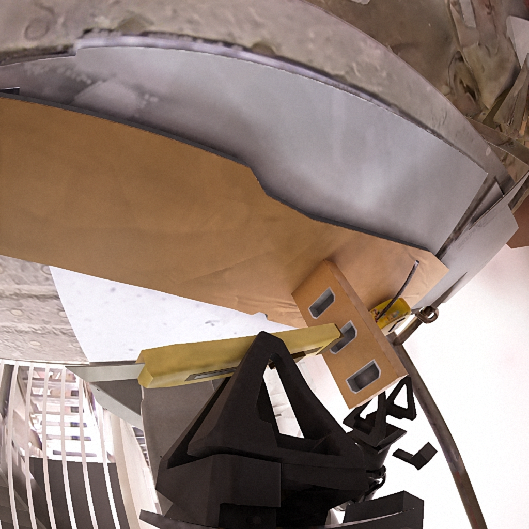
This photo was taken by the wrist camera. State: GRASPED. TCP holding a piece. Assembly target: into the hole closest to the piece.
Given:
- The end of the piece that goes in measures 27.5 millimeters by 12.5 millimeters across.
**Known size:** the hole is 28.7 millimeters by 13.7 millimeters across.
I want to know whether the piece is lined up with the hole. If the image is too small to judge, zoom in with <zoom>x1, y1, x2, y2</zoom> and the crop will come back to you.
<zoom>270, 270, 380, 380</zoom>
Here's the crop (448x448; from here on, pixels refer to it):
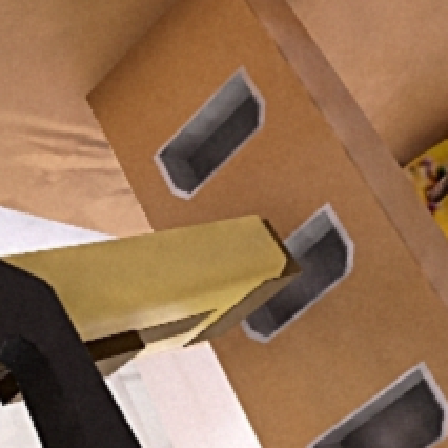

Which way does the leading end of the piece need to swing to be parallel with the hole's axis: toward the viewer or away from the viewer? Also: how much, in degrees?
Toward, 7°

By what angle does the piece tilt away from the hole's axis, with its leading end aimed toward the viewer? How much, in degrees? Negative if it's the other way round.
-7

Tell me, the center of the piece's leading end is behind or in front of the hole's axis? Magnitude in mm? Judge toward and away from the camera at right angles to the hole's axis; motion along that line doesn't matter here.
Behind, 0.4 mm

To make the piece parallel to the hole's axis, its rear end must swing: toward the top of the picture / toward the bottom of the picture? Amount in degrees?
Up, 8°

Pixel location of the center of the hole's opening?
[291, 278]

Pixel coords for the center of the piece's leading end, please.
[245, 278]

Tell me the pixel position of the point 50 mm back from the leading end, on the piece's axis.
[85, 315]

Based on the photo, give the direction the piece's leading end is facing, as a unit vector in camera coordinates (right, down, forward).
[0.70, 0.10, 0.71]

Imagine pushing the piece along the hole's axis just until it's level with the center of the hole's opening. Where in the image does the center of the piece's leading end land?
[289, 279]

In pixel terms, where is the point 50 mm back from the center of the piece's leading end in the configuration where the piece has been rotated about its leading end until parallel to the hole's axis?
[58, 268]
